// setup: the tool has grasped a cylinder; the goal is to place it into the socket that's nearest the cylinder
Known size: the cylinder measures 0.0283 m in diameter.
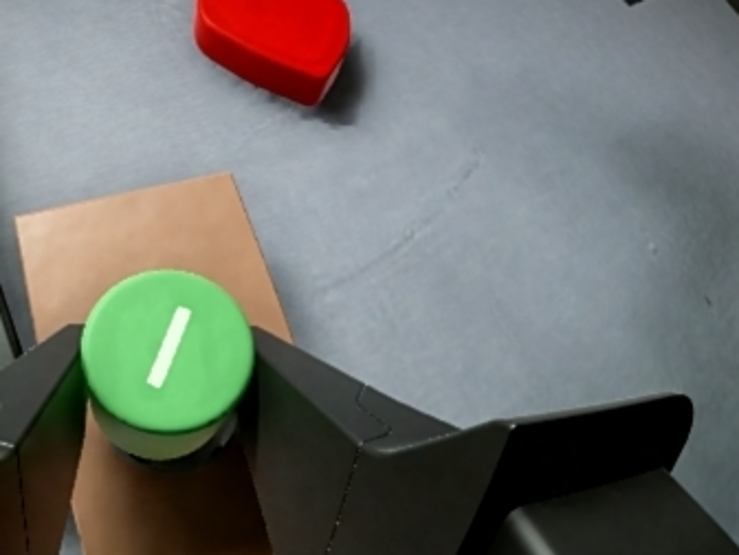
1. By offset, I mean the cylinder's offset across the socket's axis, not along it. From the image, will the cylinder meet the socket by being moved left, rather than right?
No

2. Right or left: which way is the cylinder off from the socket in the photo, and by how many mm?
Left, 2.9 mm

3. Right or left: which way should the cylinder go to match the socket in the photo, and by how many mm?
Right, 2.9 mm

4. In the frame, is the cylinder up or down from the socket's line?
It's up from the line in the frame.

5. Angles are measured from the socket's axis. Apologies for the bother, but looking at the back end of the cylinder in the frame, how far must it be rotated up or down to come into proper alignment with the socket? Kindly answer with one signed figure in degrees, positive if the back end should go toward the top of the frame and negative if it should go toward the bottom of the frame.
-3°

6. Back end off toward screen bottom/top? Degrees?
Toward screen top, 3°

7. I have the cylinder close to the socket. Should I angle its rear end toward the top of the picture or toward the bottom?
Bottom
